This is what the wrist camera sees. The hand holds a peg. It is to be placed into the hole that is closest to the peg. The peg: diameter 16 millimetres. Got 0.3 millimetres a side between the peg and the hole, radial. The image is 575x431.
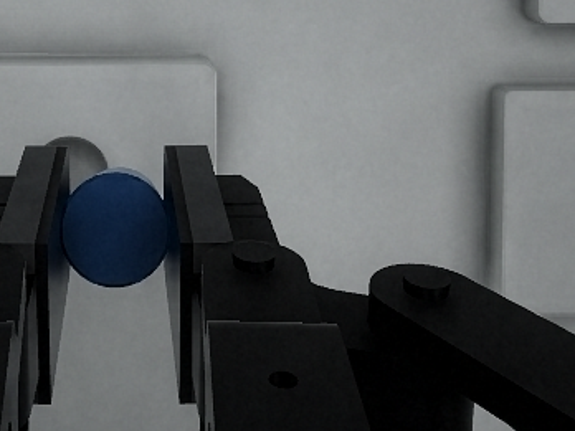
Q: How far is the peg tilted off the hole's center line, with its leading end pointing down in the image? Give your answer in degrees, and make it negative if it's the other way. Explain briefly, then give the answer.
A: Leading end at (120, 209)
30 mm back along its center line: (117, 220)
If it were straight, that would be at (118, 263)
The difference has a component of 41.8 px up in the image
At about 6.09 px/mm, that's 41.8 / 6.09 = 6.9 mm
Its back end leans asin(6.9 / 30) = 13° that way, so its leading end points down in the image
Answer: 13
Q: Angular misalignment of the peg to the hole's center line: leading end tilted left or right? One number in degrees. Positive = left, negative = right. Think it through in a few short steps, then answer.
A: Leading end at (120, 209)
30 mm back along its center line: (117, 220)
If it were straight, that would be at (118, 263)
The difference has a component of 1.6 px left
At about 6.19 px/mm, that's 1.6 / 6.19 = 0.3 mm
Its back end leans asin(0.3 / 30) = 1° that way, so its leading end points right
Answer: -1
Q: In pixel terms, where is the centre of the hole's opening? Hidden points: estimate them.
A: (69, 174)
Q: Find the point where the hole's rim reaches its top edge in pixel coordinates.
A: (69, 136)
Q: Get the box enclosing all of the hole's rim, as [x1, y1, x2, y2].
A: [31, 136, 108, 212]
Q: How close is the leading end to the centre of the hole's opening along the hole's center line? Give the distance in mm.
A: Hard to tell when looking along the axis: about 17 to 40 mm. A side view would settle it.
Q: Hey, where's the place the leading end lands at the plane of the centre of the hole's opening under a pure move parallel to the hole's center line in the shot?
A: (120, 176)
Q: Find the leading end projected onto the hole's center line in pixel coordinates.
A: (62, 207)
